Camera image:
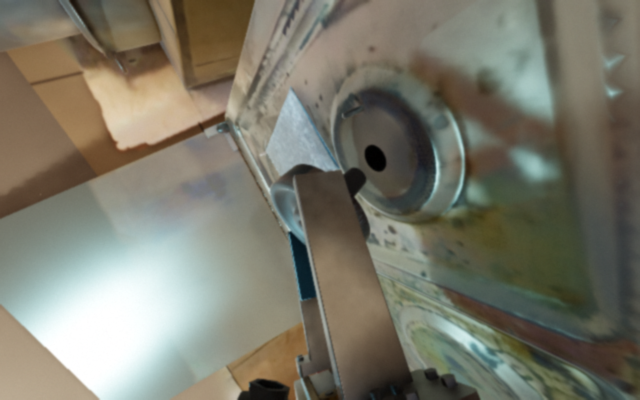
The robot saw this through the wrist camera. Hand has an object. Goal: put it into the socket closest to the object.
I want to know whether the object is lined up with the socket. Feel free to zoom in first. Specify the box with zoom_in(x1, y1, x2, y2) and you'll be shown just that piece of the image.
zoom_in(310, 110, 410, 210)
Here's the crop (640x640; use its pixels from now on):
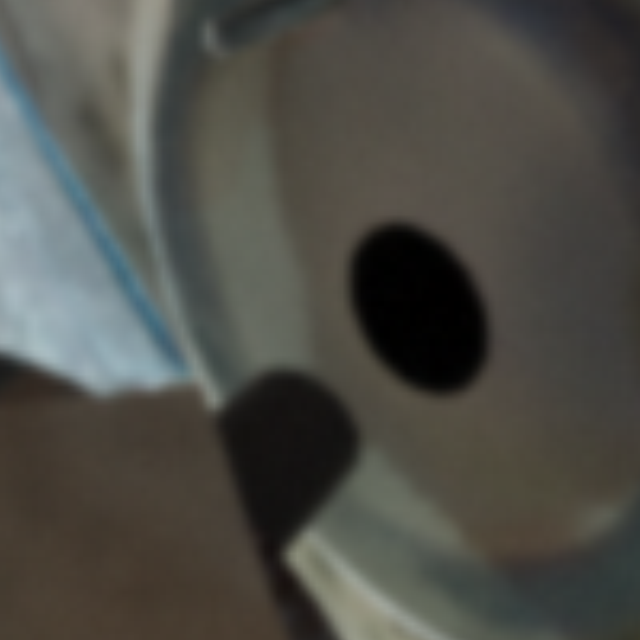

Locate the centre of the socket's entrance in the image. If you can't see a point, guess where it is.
(416, 310)

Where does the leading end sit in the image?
(307, 420)

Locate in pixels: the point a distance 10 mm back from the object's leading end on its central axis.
(253, 475)

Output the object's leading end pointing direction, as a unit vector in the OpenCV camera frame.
[0.64, -0.62, 0.45]

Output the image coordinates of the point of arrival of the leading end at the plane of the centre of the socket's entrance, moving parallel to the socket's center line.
(446, 336)

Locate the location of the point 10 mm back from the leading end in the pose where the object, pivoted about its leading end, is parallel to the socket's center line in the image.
(238, 462)

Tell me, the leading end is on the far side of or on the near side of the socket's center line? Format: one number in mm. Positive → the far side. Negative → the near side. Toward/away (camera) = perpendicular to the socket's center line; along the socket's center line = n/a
-2.3

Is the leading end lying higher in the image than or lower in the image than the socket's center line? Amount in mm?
Lower, 4.3 mm

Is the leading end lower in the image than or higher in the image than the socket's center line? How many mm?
Lower, 4.3 mm

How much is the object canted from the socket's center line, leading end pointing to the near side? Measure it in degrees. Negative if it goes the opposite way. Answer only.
-5
